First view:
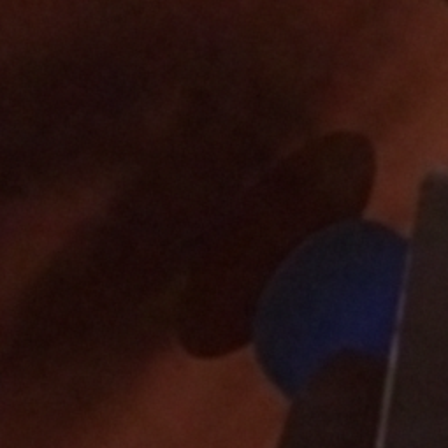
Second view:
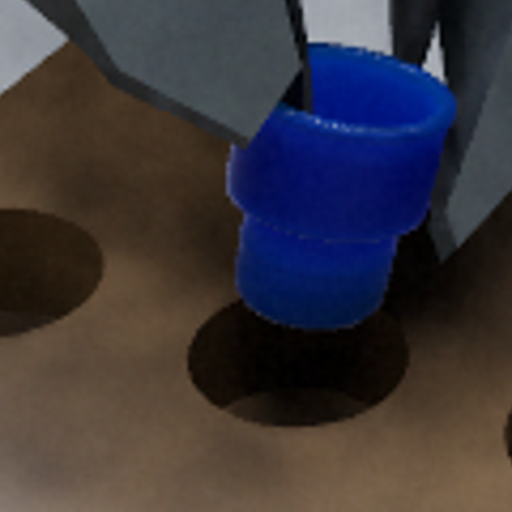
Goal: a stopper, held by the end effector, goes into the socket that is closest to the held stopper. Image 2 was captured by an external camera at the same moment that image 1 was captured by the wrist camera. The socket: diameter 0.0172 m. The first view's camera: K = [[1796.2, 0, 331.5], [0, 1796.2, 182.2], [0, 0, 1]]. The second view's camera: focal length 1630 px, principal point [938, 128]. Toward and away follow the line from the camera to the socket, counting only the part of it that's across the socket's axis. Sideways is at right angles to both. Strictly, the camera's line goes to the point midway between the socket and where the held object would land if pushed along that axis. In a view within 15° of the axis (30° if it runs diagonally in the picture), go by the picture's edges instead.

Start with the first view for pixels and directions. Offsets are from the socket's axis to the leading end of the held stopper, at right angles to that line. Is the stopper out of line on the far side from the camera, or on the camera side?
On the camera side, 1.6 mm.

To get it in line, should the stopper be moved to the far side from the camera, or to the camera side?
To the far side from the camera, 1.6 mm.

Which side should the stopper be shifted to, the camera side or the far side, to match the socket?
The far side, 1.6 mm.

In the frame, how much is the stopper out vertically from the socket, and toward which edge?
0.7 mm, toward the bottom edge

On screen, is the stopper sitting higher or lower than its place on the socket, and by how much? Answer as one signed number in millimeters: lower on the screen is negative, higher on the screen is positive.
-0.7 mm

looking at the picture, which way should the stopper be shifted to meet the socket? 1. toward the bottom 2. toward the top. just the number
2

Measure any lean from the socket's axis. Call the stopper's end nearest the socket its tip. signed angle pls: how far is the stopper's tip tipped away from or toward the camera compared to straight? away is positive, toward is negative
+11°

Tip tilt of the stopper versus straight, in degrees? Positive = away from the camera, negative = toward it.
+11°
